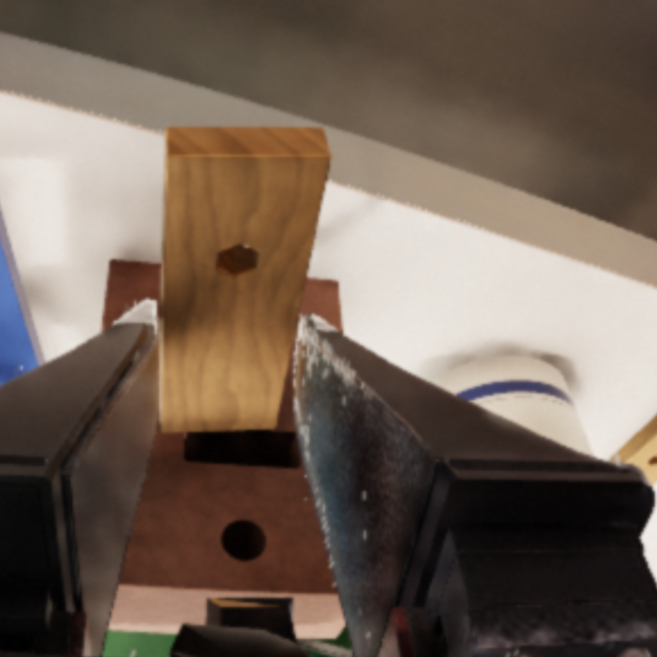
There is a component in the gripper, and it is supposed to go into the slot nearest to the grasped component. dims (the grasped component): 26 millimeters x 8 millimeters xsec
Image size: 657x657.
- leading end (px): [217, 417]
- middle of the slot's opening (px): [242, 446]
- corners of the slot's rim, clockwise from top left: [184, 424], [299, 432], [301, 469], [183, 461]
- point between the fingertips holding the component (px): [229, 325]
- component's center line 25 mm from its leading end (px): [224, 351]
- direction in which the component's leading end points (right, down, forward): [-0.12, 0.62, 0.78]
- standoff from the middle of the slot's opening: 14.0 mm
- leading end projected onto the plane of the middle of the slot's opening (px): [210, 448]
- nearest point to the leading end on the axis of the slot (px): [251, 415]
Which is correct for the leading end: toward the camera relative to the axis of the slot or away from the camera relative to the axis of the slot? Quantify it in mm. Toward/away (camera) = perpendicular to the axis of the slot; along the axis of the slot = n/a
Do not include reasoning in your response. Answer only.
2.7 mm toward
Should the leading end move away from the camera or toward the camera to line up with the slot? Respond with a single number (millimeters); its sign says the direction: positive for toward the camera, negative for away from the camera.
-2.7
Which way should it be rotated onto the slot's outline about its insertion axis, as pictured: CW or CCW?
CW
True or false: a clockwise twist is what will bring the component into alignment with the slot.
True
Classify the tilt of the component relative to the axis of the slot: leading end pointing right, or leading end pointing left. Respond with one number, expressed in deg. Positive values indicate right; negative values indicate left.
3.7
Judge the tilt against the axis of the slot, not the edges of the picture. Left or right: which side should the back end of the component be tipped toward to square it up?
Right
